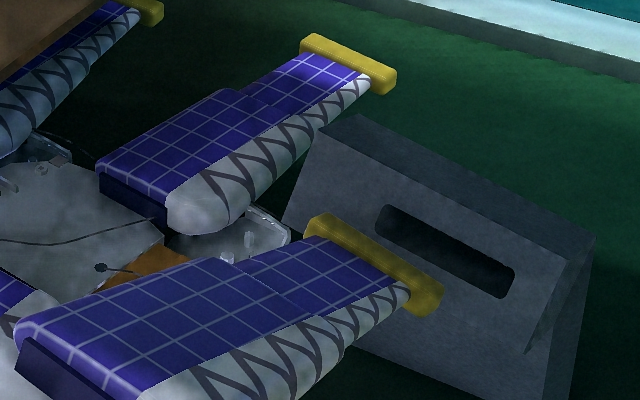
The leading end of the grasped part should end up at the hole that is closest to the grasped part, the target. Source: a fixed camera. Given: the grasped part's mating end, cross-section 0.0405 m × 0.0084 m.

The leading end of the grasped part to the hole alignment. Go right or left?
Right
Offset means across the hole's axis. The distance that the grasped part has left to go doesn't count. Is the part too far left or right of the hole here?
left
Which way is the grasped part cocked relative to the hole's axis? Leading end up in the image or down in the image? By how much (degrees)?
2° up
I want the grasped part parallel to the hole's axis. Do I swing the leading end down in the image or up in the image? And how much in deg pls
2° down
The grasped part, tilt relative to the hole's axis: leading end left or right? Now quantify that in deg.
6° right
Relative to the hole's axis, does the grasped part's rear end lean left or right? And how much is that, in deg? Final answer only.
6° left
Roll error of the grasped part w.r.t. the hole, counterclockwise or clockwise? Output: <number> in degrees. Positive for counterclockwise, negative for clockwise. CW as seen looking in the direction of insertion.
-2
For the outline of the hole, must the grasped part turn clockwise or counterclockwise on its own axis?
Counterclockwise
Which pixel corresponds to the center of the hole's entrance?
(443, 251)
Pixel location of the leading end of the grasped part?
(381, 259)
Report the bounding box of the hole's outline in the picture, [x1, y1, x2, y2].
[372, 201, 517, 301]
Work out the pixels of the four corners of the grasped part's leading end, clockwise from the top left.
(327, 208), (449, 286), (437, 311), (317, 233)
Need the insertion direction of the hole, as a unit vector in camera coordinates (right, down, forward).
[0.40, -0.19, 0.90]
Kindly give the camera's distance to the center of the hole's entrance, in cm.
40.2 cm
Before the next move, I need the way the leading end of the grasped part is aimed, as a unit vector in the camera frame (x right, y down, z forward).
[0.50, -0.21, 0.84]
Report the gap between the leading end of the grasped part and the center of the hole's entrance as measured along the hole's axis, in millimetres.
15.7
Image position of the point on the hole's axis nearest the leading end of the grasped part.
(424, 264)
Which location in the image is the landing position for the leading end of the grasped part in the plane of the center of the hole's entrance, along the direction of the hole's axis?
(402, 246)
